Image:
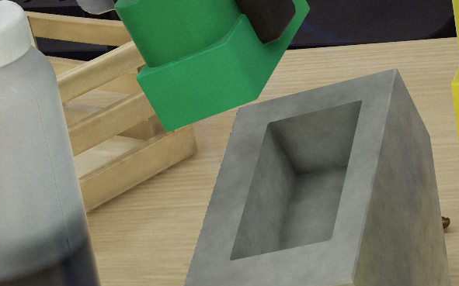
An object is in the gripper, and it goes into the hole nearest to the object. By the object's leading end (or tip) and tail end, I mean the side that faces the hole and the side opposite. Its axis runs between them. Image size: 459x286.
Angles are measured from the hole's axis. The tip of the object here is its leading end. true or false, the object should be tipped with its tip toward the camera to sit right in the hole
false
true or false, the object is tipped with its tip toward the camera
true
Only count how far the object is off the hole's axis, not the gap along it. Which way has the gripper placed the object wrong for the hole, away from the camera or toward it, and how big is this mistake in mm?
Away from the camera, 15.0 mm.
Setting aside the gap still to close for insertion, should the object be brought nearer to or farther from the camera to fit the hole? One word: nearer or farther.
nearer
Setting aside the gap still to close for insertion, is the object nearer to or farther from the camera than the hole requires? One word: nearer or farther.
farther
